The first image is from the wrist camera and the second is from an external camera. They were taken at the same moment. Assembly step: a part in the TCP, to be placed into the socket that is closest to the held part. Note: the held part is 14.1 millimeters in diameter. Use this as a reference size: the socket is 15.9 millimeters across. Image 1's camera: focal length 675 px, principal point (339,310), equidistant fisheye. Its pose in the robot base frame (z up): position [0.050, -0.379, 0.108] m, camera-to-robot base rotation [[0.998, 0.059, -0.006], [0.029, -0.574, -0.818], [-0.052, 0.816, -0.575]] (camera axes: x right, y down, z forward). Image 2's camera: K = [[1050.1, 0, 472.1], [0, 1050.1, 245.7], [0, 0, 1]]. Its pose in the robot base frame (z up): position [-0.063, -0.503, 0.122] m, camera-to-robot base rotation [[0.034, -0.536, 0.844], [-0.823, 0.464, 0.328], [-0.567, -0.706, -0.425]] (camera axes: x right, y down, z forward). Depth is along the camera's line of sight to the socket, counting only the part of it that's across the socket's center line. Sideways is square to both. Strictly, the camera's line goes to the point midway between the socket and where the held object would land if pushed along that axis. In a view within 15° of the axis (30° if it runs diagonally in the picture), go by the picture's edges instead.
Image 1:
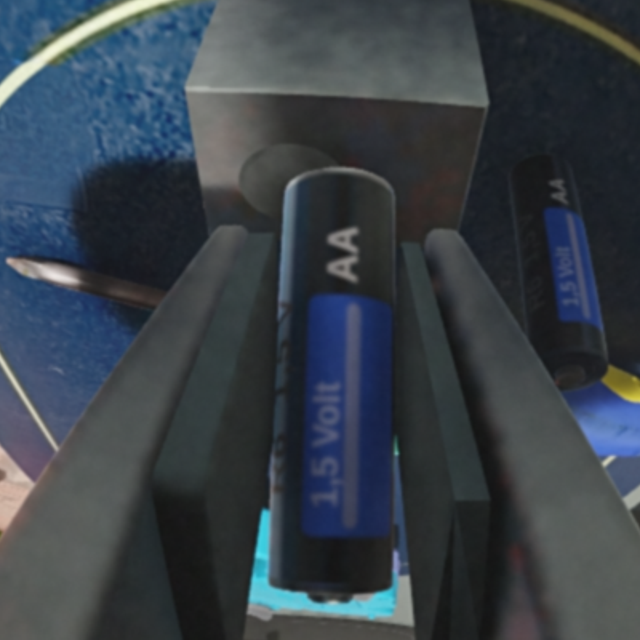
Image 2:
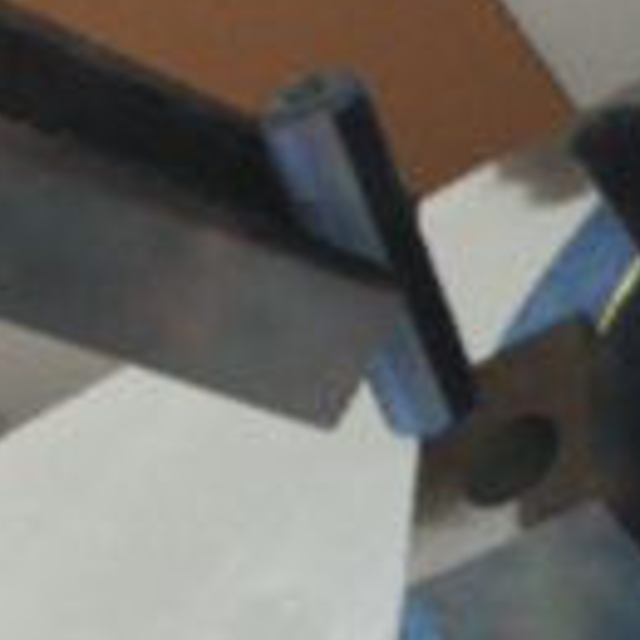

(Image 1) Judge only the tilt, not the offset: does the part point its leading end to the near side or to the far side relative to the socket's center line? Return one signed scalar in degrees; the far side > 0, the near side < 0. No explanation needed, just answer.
-17.3
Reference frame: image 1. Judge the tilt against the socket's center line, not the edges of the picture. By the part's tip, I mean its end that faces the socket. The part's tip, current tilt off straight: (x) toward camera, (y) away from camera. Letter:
x
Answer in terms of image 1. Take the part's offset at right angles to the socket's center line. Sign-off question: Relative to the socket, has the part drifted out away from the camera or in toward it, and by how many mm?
In toward the camera, 7.9 mm
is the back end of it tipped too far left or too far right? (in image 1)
right
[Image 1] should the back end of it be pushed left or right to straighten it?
left
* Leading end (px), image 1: (339,190)
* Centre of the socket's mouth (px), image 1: (292,184)
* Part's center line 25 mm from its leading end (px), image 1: (335,382)
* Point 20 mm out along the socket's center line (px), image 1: (277,295)
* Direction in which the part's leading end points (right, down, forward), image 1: [0.02, -0.95, 0.30]
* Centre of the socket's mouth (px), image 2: (510,459)
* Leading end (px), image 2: (434,408)
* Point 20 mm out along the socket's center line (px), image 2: (423,361)
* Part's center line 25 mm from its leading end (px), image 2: (374,260)
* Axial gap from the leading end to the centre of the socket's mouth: 0.82 cm
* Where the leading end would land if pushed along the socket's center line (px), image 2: (467,445)
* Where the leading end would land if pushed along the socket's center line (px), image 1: (342,149)
